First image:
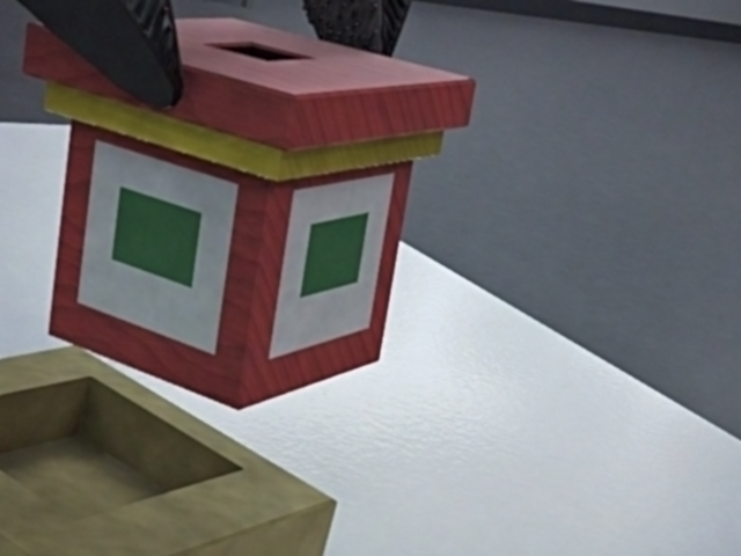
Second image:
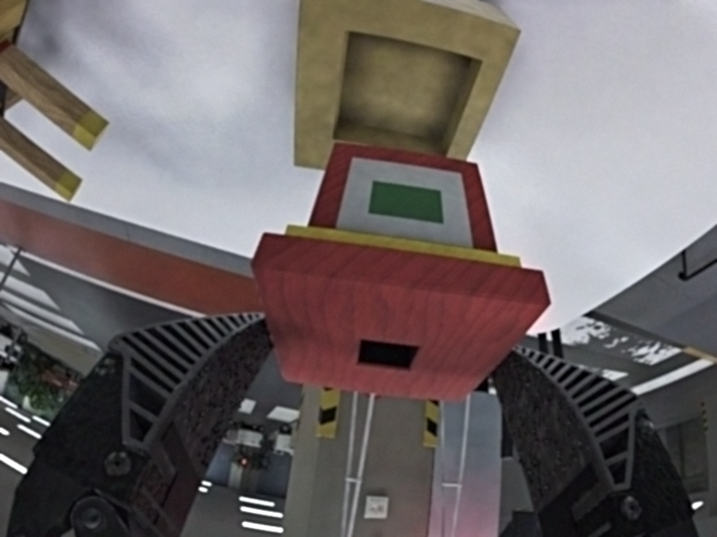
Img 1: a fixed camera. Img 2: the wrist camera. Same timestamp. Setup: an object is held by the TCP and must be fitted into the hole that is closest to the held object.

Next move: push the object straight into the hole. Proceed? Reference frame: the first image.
No. Tilt the object's rear end 5 degrees to the right and 3 degrees nearer to the camera, pivoting on its leading end. Turn it 4 degrees clockwise, as seen from its rear end. Shift the object 26 mm to the left and 15 mm further from the camera. Then guide it straight in.
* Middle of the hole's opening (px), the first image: (83, 441)
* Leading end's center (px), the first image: (217, 349)
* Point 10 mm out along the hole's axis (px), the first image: (91, 403)
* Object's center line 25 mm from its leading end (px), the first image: (232, 243)
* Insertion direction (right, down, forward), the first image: [-0.24, 0.92, 0.31]
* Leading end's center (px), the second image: (397, 205)
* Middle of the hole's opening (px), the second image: (401, 100)
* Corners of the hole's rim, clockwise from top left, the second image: (345, 30), (483, 60), (444, 160), (332, 139)
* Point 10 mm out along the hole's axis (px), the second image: (401, 111)
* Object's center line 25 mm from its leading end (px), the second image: (394, 248)
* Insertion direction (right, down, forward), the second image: [0.11, -0.82, 0.56]
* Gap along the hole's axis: 36 mm
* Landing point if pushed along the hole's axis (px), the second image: (399, 152)
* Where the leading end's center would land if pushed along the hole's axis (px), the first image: (184, 490)
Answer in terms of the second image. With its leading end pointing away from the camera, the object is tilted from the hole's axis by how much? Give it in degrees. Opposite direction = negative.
6
